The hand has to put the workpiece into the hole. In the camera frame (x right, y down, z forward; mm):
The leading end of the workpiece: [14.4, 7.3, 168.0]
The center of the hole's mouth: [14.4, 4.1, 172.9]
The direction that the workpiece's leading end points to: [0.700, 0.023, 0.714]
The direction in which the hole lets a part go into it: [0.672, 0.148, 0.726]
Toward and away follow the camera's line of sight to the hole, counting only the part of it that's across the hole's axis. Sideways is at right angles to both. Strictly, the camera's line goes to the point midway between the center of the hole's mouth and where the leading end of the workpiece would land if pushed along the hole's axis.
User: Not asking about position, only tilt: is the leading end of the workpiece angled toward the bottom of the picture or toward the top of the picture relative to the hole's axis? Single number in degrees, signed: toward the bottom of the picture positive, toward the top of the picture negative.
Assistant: -7

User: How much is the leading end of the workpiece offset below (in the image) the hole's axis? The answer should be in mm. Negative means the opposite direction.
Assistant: 3.3

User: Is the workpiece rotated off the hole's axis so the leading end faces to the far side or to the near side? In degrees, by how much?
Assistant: Near side, 1°

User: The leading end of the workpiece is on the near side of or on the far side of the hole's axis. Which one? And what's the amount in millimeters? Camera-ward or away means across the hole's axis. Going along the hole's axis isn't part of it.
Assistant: Near side, 3.8 mm
